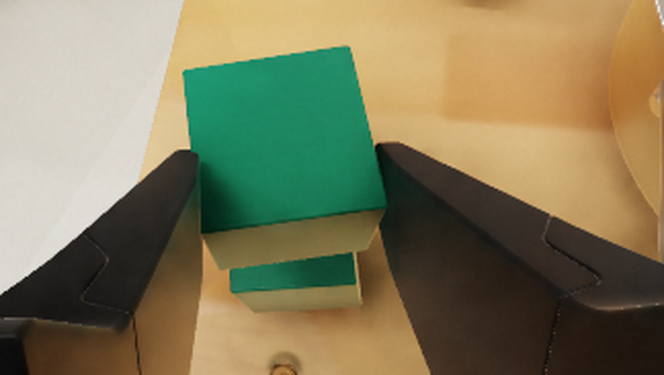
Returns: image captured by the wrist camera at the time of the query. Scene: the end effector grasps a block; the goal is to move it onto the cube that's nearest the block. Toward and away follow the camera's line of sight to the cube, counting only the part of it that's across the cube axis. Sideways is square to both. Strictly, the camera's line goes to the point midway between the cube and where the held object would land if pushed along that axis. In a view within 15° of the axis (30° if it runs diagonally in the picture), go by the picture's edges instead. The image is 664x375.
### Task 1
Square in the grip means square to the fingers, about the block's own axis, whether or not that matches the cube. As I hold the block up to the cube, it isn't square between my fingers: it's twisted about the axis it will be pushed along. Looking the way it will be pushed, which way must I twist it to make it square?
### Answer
Clockwise
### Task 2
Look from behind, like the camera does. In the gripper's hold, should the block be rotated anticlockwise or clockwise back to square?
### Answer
It should be rotated clockwise by 5 degrees.
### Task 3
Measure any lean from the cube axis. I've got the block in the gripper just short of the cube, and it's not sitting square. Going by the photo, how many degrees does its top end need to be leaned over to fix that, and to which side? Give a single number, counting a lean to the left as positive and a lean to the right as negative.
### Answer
7°
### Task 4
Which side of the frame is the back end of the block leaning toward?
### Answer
Right
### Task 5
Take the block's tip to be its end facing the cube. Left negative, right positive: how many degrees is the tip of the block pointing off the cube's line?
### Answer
-7°
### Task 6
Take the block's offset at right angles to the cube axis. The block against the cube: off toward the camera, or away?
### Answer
toward the camera
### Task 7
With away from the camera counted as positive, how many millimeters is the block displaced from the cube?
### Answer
-1.1 mm
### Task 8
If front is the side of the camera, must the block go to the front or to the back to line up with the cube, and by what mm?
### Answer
To the back, 1.1 mm.
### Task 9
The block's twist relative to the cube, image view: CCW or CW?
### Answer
CCW
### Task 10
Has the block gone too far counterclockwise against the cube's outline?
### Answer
Yes
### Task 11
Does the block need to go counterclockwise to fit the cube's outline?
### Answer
No
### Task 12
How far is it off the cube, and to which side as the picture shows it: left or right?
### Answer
2.1 mm to the right
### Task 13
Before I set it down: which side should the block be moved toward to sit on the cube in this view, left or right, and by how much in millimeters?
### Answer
Left, 2.1 millimeters
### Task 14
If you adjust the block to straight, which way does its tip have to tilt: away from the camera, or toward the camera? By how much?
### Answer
Toward the camera, 4 degrees
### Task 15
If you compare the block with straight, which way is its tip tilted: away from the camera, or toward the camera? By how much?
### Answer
Away from the camera, 4 degrees
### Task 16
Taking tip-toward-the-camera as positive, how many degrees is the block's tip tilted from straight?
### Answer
-4 degrees
